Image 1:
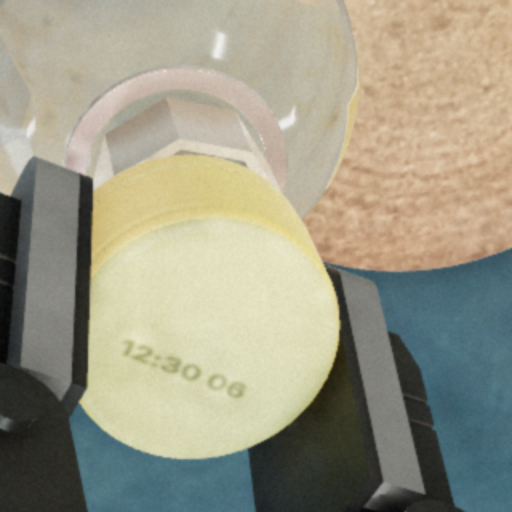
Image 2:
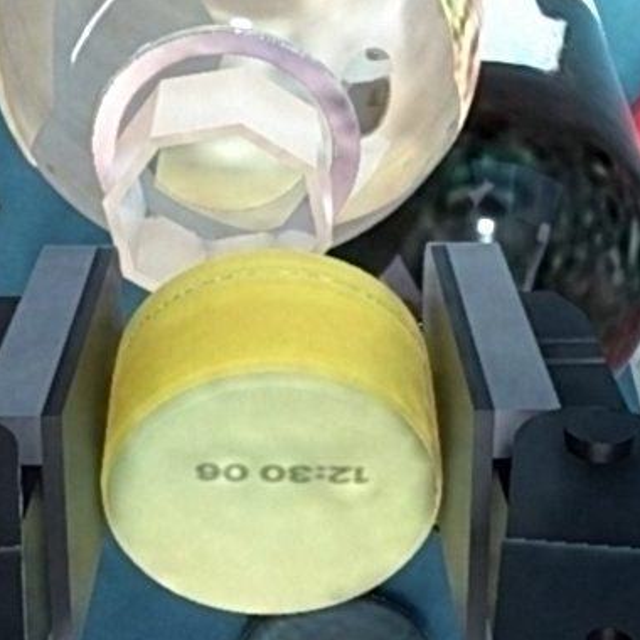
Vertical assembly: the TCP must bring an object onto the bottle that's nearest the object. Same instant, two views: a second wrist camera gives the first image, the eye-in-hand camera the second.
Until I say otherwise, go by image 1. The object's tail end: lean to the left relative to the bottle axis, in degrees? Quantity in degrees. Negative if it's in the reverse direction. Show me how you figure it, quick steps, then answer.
Leading end at (182, 275)
10 mm back along its center line: (195, 314)
If it were straight, that would be at (194, 318)
The difference has a component of 1.6 px to the right
At about 9.08 px/mm, that's 1.6 / 9.08 = 0.2 mm
Its tail end leans asin(0.2 / 10) = 1° that way, so its leading end points to the left
Final answer: -1
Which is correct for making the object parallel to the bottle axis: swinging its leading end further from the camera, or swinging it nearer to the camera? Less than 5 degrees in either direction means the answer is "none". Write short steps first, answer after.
Leading end at (182, 275)
10 mm back along its center line: (195, 314)
If it were straight, that would be at (194, 318)
The difference has a component of 3.4 px nearer to the camera
At about 7.75 px/mm, that's 3.4 / 7.75 = 0.4 mm
Its tail end leans asin(0.4 / 10) = 2° that way, so its leading end points further from the camera
Final answer: none
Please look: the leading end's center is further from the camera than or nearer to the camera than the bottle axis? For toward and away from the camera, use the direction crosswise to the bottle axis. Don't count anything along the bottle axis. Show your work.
Image 1: leading end at (182, 275), bottle at (193, 226)
Image 2: leading end at (273, 373), bottle at (218, 223)
Let g be the gap along the axis, d the offset away from image 1's camera, and s the offset to the right in image 1
s ≈ -3.0 mm
In image 1 it looks 5.0 mm out along the axis: 0.47 g + 0.88 d + 0.01 s = 5.0
In image 2 it looks 14.0 mm out along the axis: 0.54 g - 0.59 d + 0.61 s = 14.0
Solving: g = 22.5 mm, d = -6.3 mm
Final answer: nearer
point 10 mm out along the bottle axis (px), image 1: (204, 262)
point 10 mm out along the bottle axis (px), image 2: (213, 275)
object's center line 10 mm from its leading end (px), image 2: (272, 445)
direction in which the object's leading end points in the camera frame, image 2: [-0.05, -0.51, 0.86]
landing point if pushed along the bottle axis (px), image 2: (277, 245)
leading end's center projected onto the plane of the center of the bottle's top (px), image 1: (157, 192)
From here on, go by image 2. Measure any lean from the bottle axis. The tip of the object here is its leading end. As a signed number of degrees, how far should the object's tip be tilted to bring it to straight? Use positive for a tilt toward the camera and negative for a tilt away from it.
-2°
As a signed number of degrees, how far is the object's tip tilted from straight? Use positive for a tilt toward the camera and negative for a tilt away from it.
+2°
